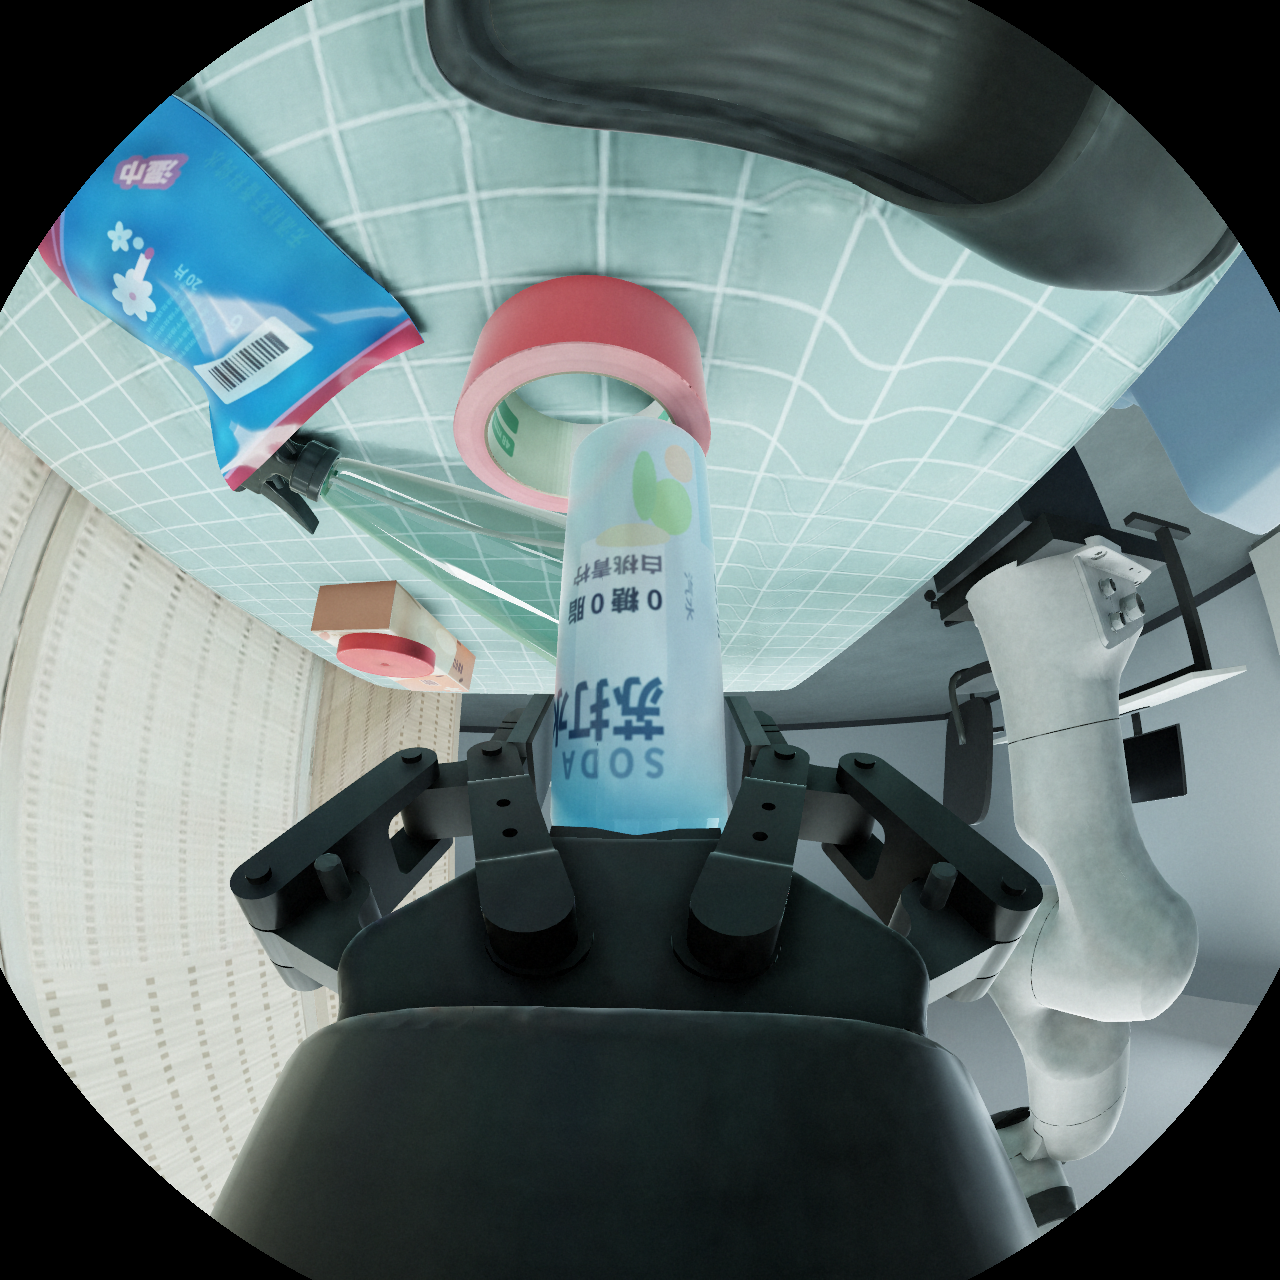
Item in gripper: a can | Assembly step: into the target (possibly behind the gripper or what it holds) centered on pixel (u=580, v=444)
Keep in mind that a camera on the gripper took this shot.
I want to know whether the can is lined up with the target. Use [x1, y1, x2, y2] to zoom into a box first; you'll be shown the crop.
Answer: [260, 230, 960, 930]
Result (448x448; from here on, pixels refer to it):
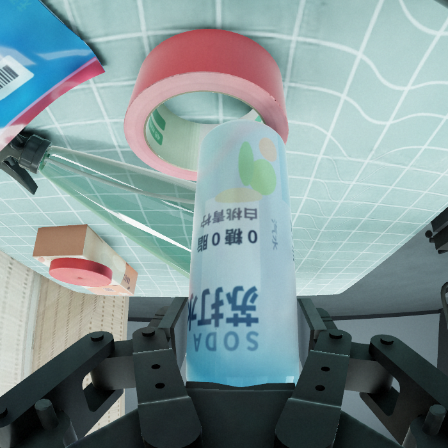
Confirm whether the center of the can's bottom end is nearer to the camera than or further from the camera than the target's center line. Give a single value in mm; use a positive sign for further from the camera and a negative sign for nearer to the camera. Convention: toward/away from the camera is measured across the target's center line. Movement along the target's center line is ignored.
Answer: 1.7
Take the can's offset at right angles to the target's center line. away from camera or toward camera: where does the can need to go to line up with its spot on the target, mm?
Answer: toward camera, 1.7 mm
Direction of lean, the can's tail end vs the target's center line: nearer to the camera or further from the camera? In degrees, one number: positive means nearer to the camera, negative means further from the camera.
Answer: 1.2
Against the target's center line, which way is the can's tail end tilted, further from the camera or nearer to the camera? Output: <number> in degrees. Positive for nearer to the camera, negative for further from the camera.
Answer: 1.2
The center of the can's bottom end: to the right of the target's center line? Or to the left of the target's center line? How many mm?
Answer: right, 22.9 mm
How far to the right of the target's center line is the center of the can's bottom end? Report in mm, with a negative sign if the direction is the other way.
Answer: 22.9
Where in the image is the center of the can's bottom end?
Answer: (242, 143)
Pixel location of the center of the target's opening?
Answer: (205, 137)
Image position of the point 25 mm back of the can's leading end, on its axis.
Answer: (242, 175)
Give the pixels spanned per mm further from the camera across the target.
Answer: 1.1
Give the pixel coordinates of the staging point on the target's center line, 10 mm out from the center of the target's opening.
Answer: (204, 149)
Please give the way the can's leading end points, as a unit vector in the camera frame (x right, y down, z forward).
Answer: [0.00, -0.94, 0.35]
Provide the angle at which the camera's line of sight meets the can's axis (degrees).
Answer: 48.1°
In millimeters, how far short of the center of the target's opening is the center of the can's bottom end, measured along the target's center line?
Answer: 2.5 mm
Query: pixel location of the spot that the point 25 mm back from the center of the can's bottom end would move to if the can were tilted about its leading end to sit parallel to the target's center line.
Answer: (243, 175)
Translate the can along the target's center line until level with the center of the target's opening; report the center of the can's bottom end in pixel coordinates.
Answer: (242, 139)
